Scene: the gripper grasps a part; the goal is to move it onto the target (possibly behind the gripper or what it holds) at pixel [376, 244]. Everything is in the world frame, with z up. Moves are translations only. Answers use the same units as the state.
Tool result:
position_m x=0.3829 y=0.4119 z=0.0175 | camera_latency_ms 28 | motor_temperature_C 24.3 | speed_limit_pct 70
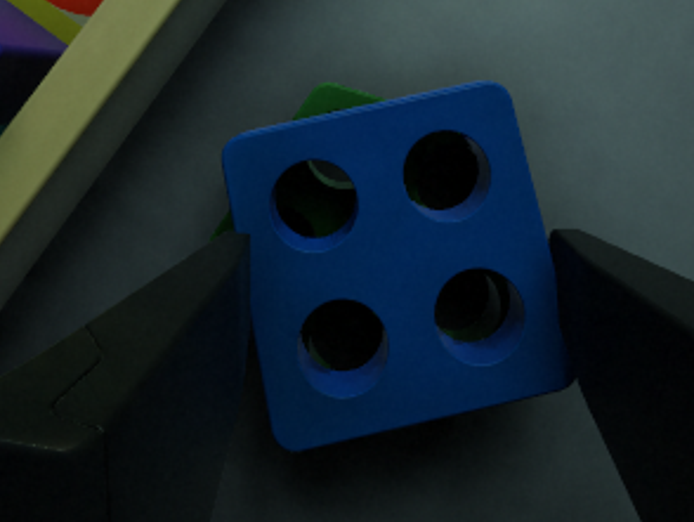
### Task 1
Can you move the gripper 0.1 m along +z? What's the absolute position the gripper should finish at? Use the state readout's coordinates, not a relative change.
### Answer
x=0.3829 y=0.4119 z=0.1175
